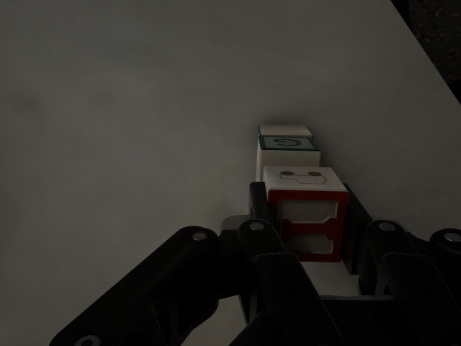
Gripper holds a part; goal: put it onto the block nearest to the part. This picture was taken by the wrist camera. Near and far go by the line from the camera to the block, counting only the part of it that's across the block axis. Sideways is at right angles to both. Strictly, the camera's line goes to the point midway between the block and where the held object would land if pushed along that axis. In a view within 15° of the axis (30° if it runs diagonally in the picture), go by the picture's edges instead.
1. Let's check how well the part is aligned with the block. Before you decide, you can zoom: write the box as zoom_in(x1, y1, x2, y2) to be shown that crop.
zoom_in(240, 110, 380, 250)
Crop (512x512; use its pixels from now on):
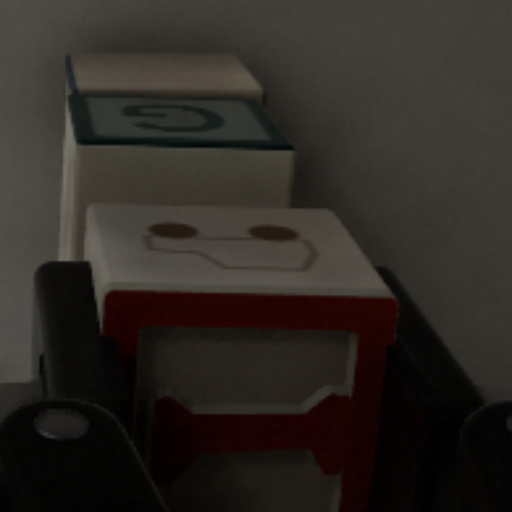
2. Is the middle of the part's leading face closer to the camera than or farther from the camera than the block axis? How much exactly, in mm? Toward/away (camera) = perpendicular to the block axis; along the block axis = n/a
1.7 mm farther
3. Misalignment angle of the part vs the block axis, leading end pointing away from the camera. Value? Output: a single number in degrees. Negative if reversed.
-1
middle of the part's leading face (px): (201, 320)
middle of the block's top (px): (178, 249)
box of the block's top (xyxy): [64, 139, 298, 354]
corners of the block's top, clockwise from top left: (74, 139), (298, 145), (278, 354), (64, 347)
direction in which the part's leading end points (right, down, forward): [0.02, -0.32, 0.95]
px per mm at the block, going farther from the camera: 6.9
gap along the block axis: 22.1 mm
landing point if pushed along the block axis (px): (180, 261)
